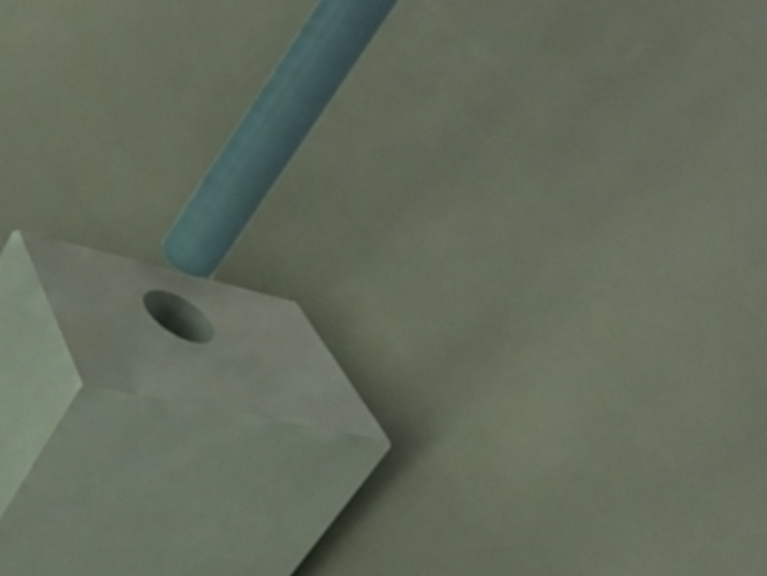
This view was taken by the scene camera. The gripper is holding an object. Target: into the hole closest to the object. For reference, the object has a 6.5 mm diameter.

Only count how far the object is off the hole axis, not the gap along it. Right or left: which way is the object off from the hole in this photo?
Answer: It's off to the left.

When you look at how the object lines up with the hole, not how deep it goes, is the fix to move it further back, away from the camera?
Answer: Yes

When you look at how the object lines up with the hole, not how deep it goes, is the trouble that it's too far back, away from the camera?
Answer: No

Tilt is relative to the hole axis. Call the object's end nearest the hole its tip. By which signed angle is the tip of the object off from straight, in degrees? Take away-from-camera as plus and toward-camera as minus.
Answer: -3.4°
